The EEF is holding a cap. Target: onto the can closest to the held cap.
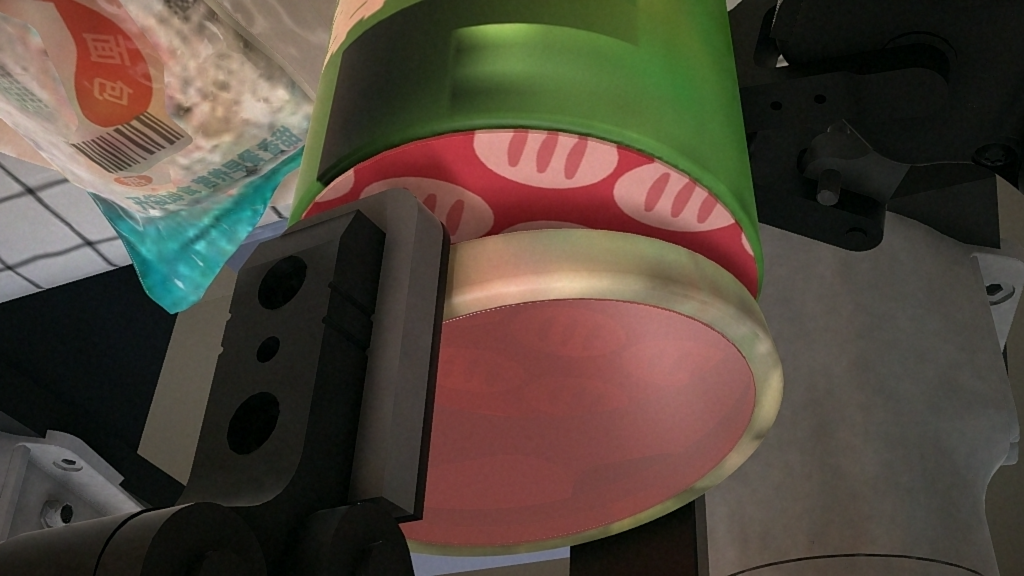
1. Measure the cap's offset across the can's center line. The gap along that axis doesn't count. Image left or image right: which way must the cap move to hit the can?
Image left
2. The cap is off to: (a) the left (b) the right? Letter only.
b
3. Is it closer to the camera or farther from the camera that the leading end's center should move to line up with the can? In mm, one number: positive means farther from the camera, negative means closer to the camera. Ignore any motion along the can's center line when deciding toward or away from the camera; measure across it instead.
-9.7
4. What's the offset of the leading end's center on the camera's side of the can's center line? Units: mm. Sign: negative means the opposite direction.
-9.7
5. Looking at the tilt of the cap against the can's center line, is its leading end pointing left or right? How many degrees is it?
11° left
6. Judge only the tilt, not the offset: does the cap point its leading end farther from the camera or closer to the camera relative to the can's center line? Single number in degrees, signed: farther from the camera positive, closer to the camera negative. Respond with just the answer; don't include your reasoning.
3
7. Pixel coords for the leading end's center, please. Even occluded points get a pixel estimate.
x=524, y=395
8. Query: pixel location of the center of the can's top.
x=521, y=301
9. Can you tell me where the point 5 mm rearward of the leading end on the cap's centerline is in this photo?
x=529, y=425
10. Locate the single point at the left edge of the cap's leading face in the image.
x=272, y=423
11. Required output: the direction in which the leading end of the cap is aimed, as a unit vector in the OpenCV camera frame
[-0.14, -0.77, 0.63]
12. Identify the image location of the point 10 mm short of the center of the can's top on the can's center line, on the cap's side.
x=518, y=361
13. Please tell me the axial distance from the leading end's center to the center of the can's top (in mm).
9.6
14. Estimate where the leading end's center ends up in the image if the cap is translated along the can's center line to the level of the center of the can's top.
x=526, y=340
